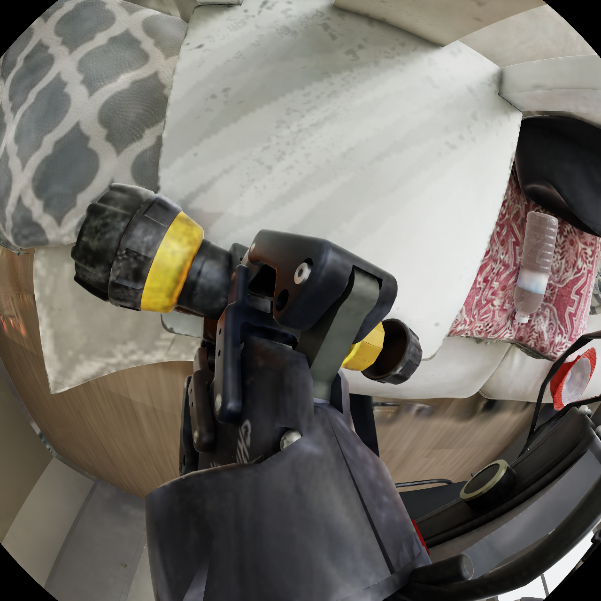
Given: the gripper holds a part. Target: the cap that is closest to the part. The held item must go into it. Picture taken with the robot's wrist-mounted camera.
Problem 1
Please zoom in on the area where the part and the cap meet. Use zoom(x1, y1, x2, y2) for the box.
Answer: zoom(120, 150, 480, 510)
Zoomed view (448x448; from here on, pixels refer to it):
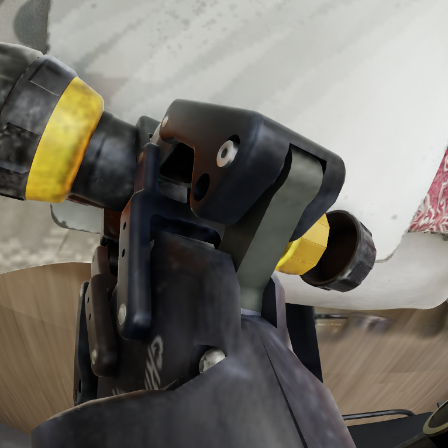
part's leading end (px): [301, 239]
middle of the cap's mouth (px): [325, 246]
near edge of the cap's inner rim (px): [350, 260]
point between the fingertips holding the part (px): [138, 162]
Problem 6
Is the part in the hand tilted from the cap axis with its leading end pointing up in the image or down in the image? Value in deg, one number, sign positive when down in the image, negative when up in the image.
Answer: -7
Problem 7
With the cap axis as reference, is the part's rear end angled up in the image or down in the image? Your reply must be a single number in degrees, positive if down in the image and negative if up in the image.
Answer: 7
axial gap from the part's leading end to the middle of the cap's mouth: 13.6 mm
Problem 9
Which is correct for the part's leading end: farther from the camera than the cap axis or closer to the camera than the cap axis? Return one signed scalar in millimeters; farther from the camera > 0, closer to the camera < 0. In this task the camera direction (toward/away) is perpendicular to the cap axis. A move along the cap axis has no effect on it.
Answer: 7.6
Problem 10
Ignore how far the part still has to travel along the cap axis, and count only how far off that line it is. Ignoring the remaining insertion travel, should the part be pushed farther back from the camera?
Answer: No.
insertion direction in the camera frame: [0.79, 0.48, 0.40]
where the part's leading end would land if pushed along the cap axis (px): [315, 248]
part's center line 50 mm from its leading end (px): [235, 213]
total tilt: 7°
